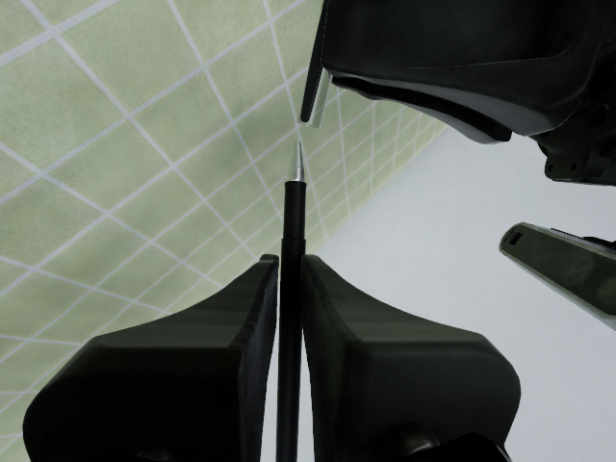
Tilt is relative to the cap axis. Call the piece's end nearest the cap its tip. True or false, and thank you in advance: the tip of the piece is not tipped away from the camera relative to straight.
False

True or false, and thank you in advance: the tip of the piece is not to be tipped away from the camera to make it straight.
True

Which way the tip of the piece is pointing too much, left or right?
It points too much to the left.

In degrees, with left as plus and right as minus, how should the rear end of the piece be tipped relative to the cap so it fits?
+10.6°

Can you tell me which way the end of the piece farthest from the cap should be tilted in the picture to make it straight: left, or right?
Left

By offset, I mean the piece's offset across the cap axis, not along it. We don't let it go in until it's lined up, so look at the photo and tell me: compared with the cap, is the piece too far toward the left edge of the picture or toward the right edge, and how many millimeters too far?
Toward the left edge, 3 mm
